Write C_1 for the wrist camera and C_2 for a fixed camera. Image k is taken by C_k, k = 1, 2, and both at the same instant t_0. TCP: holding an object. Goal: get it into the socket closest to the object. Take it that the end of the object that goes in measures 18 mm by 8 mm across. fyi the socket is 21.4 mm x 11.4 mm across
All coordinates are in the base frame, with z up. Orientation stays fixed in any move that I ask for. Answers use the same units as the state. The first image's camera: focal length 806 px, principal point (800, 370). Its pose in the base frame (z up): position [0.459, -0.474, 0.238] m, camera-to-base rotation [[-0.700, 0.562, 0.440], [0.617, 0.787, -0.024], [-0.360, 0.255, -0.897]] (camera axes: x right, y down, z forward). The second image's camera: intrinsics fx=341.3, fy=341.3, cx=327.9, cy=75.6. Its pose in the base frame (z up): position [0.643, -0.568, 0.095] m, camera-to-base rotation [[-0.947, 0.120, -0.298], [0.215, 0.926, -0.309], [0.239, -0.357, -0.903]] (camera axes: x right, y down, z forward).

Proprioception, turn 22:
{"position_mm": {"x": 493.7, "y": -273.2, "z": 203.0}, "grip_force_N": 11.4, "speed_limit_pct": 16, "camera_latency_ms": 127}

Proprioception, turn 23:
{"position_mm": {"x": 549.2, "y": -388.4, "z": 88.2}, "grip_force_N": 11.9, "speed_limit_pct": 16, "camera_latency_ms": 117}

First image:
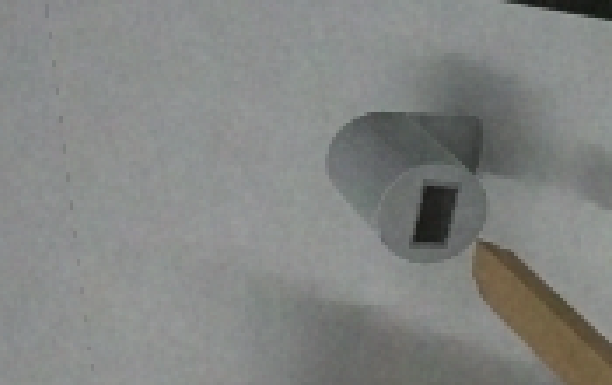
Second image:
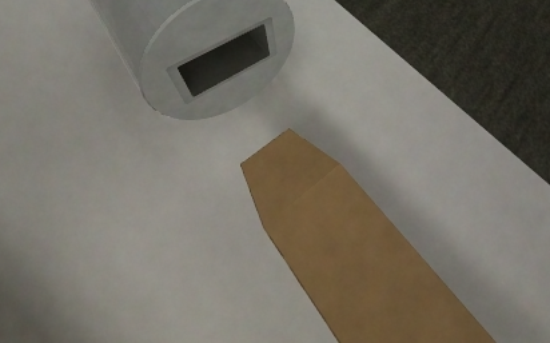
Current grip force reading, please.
11.9 N
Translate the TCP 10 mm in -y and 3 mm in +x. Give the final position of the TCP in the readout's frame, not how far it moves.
{"x": 552.2, "y": -398.4, "z": 88.2}
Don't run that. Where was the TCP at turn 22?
{"x": 493.7, "y": -273.2, "z": 203.0}
